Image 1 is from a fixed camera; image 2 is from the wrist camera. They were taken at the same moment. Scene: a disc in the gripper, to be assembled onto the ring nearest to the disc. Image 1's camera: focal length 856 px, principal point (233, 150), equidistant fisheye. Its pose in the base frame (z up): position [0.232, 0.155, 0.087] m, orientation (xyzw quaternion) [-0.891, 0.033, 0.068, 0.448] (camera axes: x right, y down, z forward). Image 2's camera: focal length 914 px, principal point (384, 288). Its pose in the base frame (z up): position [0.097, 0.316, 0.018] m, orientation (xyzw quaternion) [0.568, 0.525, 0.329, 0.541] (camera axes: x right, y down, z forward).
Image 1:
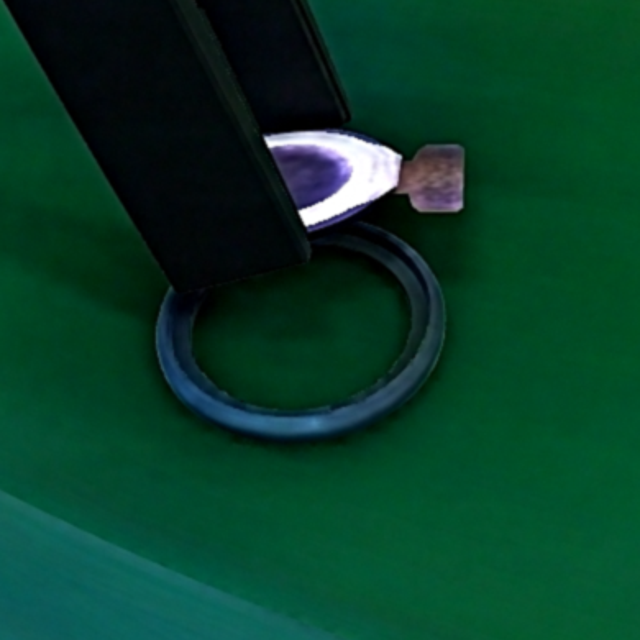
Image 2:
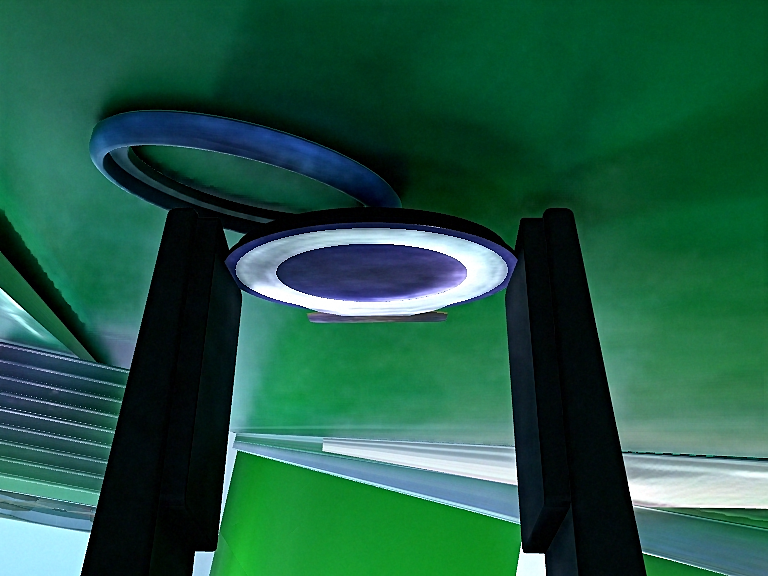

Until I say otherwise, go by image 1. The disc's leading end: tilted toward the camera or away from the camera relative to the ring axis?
toward
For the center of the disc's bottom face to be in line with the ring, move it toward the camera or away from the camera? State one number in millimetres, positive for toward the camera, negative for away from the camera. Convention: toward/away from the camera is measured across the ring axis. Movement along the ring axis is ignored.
21.8
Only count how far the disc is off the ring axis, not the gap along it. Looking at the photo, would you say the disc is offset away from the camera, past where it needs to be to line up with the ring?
Yes
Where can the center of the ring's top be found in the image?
(297, 308)
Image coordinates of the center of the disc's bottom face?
(314, 189)
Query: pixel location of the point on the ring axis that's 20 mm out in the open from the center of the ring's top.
(284, 220)
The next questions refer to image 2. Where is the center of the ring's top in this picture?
(244, 201)
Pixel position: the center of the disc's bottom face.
(373, 271)
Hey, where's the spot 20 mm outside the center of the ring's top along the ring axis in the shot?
(215, 322)
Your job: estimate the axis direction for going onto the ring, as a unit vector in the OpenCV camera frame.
[0.19, -0.96, 0.20]
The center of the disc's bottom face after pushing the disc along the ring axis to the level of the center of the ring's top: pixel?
(382, 227)
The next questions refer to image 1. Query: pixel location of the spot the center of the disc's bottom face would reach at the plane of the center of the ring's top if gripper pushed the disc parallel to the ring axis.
(317, 219)
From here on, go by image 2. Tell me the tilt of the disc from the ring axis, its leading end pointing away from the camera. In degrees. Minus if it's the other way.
7
